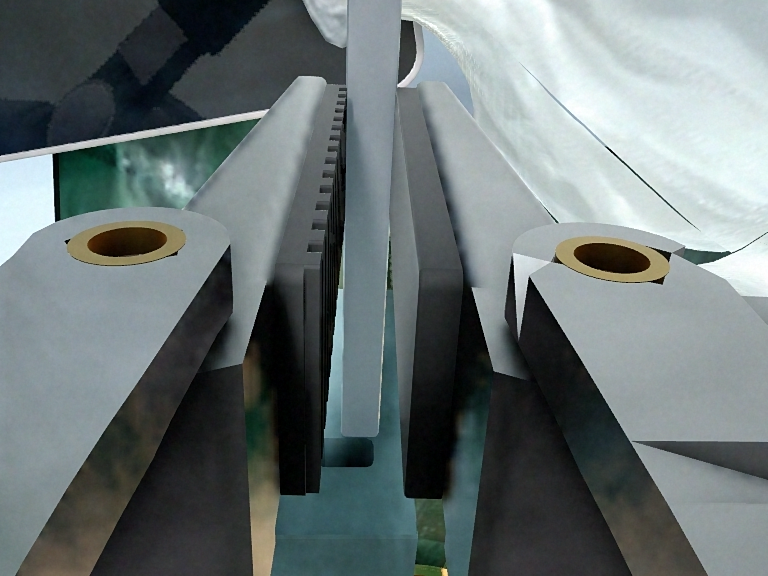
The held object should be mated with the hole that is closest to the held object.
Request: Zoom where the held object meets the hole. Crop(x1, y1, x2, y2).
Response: crop(260, 320, 460, 520)
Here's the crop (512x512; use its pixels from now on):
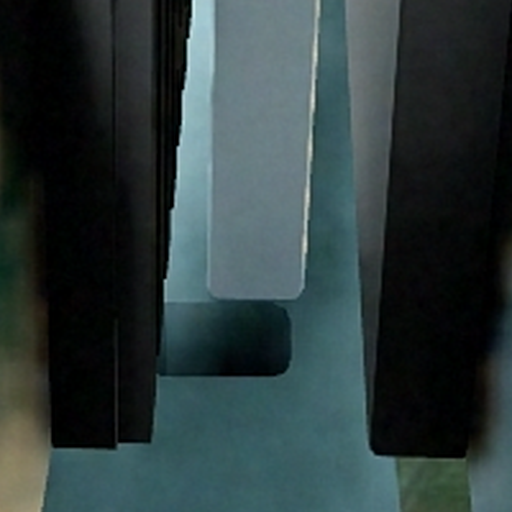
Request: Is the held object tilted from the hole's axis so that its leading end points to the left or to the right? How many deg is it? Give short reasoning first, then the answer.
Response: Leading end at (255, 286)
20 mm back along its center line: (262, 77)
If it were straight, that would be at (263, 82)
The difference has a component of 1.0 px to the left
At about 14.52 px/mm, that's 1.0 / 14.52 = 0.1 mm
Its rear end leans asin(0.1 / 20) = 0° that way
Final answer: 0 degrees
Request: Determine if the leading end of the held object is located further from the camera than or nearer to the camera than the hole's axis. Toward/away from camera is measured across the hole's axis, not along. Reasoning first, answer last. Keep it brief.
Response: Leading end at (255, 286), hole at (218, 338)
Gap along the axis ≈ 3.6 mm
Pushed straight in, it lands at (253, 319)
Its miss has a component of 20.0 px further from the camera
Scale that way ≈ 10.03 px/mm
Offset = 20.0 / 10.03 = 2.0 mm
Final answer: further
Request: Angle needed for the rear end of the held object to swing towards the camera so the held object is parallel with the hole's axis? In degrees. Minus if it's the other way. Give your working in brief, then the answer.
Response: If it were straight, the held object would be seen about 43° from end-on
It's seen about 45° from end-on
Its rear end leans 45 - 43 = 2° further from the camera, so its leading end points nearer to the camera
Final answer: +2
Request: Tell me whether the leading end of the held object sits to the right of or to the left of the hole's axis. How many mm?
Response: 2.6 mm right
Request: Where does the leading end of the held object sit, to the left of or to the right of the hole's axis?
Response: right
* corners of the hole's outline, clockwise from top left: (147, 302), (290, 303), (292, 377), (144, 376)
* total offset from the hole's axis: 3.3 mm
